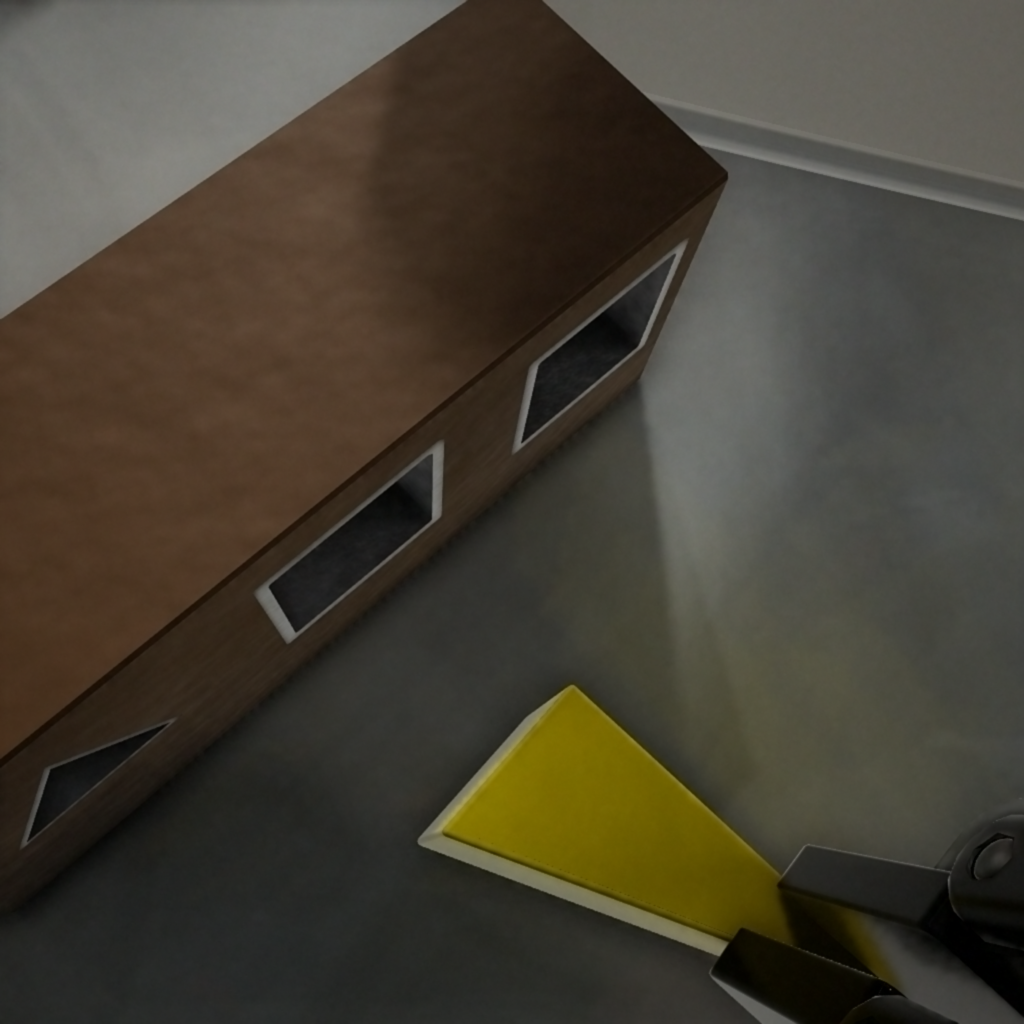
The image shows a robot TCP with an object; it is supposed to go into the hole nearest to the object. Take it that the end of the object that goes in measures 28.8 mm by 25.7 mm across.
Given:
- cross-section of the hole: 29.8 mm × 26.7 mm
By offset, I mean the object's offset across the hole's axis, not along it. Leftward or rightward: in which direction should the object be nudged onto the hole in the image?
Rightward

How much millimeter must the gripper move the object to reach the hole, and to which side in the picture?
7 mm to the right

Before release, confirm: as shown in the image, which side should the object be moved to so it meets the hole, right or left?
Right

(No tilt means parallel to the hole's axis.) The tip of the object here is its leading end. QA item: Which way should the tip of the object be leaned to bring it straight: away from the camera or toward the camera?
The tip should be leaned 4.6° away from the camera.

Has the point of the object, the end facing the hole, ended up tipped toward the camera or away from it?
Toward the camera

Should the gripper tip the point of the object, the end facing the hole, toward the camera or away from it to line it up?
Away from it

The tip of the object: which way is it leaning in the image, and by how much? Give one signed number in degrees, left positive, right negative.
4.6°

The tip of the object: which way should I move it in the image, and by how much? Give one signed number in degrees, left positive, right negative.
-4.6°

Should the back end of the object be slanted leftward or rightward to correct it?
It should be slanted leftward.

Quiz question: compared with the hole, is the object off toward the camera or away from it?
Away from it

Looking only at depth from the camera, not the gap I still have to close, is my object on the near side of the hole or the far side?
It's on the far side.
